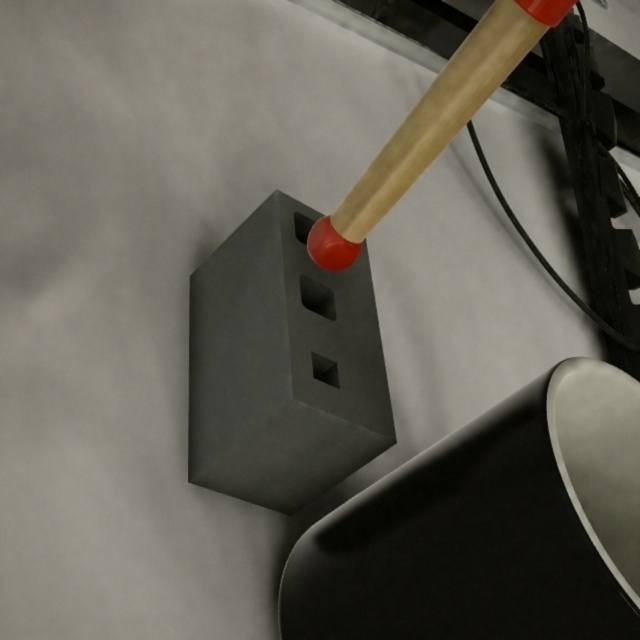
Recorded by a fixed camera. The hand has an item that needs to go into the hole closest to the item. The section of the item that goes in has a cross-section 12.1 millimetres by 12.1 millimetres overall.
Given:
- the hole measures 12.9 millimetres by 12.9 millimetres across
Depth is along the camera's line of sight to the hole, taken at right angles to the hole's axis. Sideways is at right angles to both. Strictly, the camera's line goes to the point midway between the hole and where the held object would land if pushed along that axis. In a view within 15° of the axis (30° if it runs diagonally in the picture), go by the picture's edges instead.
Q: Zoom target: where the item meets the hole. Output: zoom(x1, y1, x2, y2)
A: zoom(250, 140, 530, 420)
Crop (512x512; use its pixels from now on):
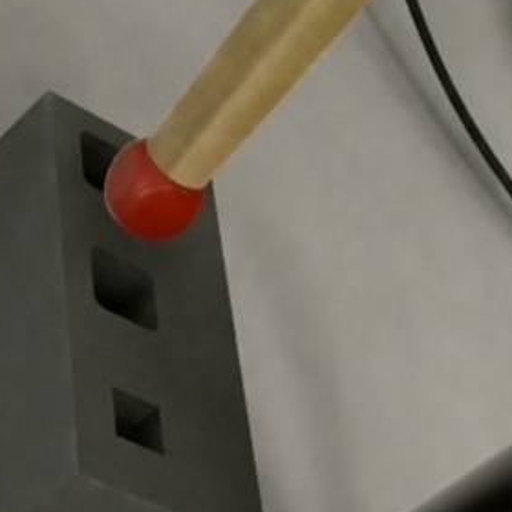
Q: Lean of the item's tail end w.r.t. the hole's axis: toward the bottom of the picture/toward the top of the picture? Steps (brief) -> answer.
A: Leading end at (130, 217)
30 mm back along its center line: (247, 75)
If it were straight, that would be at (264, 97)
The difference has a component of 27.5 px toward the top of the picture
At about 7.02 px/mm, that's 27.5 / 7.02 = 3.9 mm
Its tail end leans asin(3.9 / 30) = 7° that way, so its leading end points toward the bottom of the picture
Answer: Up
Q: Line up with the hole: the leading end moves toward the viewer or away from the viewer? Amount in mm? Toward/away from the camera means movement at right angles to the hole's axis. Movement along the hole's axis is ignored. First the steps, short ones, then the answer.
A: Leading end at (130, 217), hole at (124, 288)
Gap along the axis ≈ 10.0 mm
Pushed straight in, it lands at (90, 254)
Its miss has a component of 3.0 px toward the viewer
Scale that way ≈ 3.54 px/mm
Offset = 3.0 / 3.54 = 0.8 mm
Answer: Away, 0.8 mm
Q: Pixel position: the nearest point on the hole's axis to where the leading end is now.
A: (165, 252)
